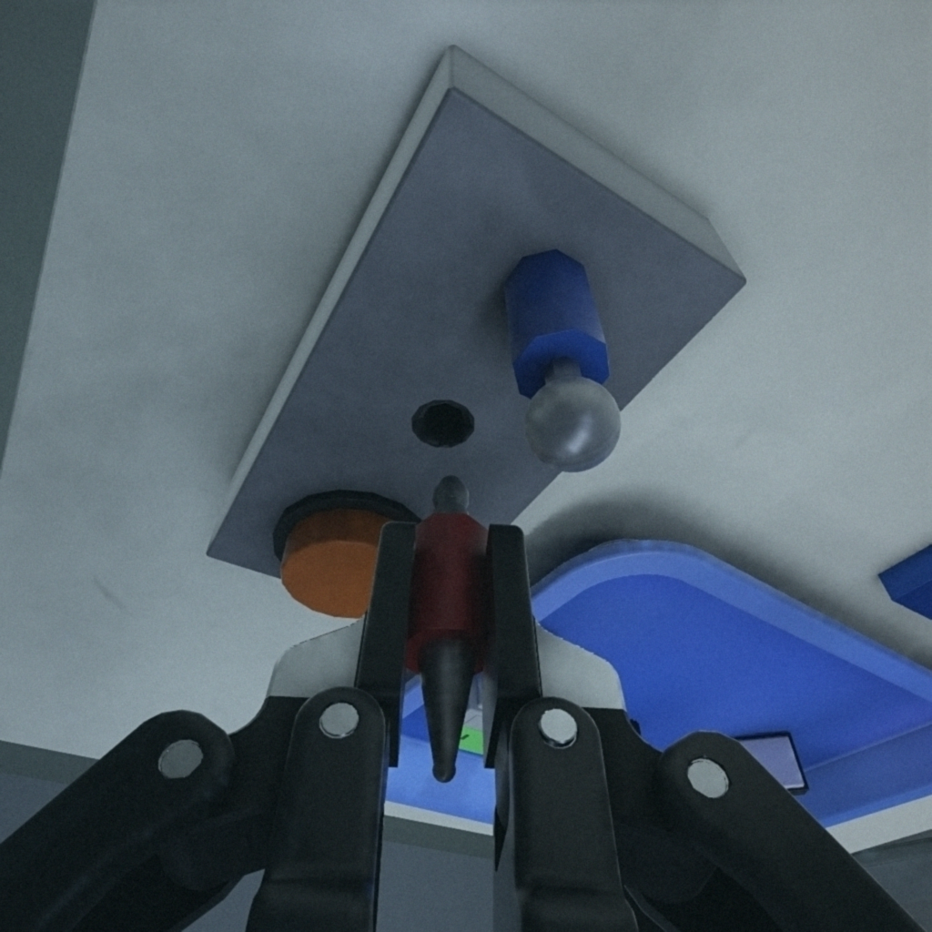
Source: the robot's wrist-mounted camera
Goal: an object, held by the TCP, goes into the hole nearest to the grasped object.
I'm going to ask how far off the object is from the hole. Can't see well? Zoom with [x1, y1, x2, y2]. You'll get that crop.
[270, 330, 570, 630]
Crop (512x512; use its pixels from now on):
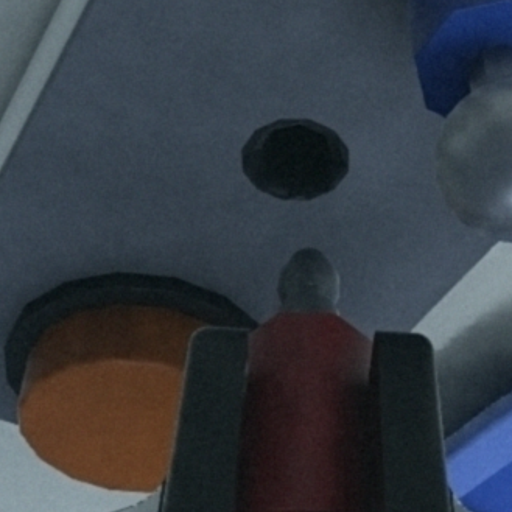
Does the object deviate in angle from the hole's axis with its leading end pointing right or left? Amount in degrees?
1° right
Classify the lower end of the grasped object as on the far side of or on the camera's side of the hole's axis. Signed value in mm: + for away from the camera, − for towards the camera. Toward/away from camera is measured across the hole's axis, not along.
4.7
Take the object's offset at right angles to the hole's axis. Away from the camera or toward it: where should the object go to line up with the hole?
Toward it
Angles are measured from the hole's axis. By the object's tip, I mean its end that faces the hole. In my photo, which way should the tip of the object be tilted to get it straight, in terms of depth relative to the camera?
Toward the camera
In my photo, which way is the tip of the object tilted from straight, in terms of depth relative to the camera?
Away from the camera
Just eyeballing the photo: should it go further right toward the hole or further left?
It should go further left.
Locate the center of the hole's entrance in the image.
[295, 160]
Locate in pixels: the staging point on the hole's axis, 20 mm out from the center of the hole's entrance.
[293, 263]
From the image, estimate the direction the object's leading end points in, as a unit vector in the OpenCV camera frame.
[0.00, -0.64, 0.77]
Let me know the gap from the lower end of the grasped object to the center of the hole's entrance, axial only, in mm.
14.9
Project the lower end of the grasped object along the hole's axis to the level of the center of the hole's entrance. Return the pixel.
[309, 185]
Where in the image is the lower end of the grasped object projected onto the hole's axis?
[294, 235]
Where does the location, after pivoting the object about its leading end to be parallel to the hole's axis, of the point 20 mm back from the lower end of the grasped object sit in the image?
[308, 379]
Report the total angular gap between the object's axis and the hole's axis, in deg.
5
